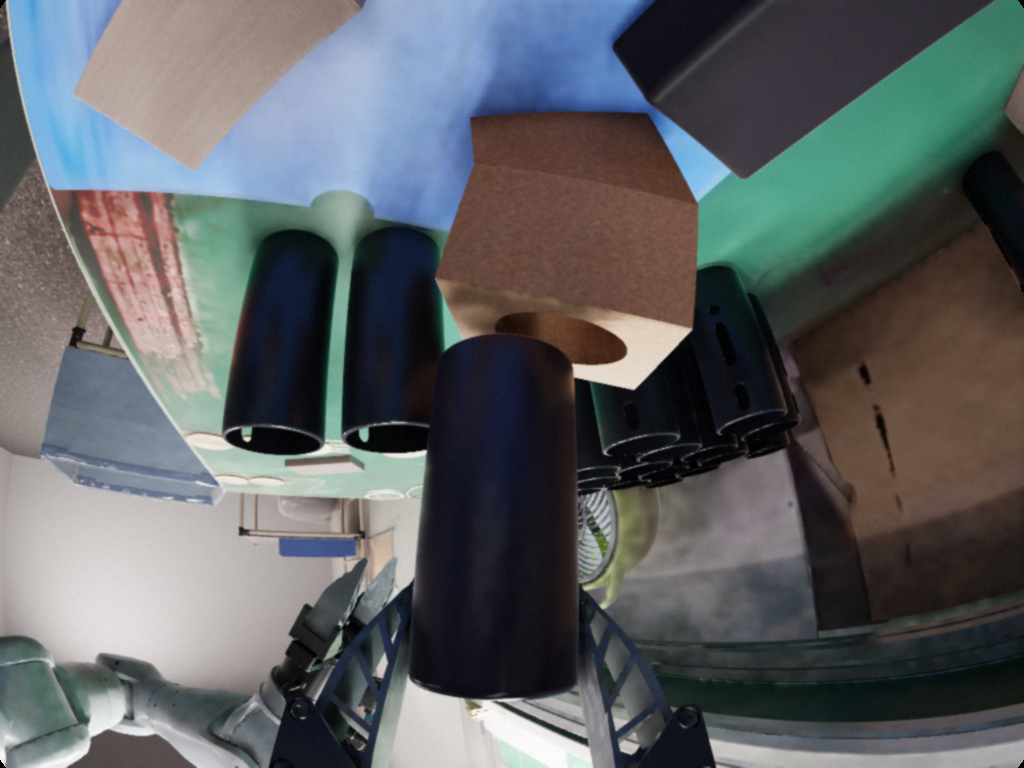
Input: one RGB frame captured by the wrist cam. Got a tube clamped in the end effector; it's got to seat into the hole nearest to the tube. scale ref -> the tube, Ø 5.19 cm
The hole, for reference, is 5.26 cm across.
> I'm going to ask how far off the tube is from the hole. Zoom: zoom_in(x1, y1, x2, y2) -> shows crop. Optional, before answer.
zoom_in(250, 210, 790, 750)
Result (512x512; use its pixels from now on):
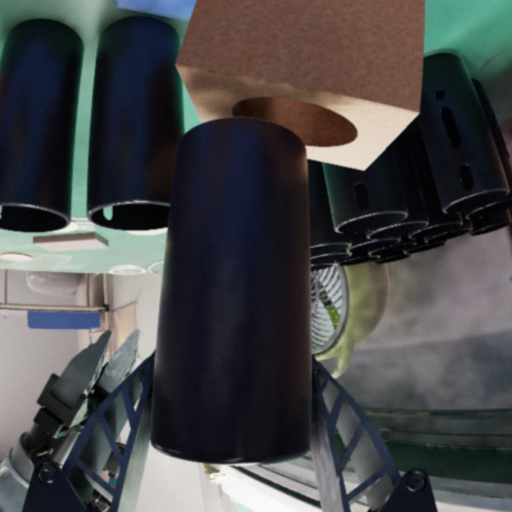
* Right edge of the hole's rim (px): (355, 139)
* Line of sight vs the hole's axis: 70.4°
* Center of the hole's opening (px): (294, 124)
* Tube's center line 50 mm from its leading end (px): (236, 275)

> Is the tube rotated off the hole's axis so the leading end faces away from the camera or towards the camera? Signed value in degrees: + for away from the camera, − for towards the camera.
16.6

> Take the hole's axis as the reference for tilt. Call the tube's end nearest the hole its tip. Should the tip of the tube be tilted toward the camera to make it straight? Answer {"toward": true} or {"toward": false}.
{"toward": true}
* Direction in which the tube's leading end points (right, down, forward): [0.03, -0.87, 0.49]
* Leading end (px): (242, 153)
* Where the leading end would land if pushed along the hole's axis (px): (250, 116)
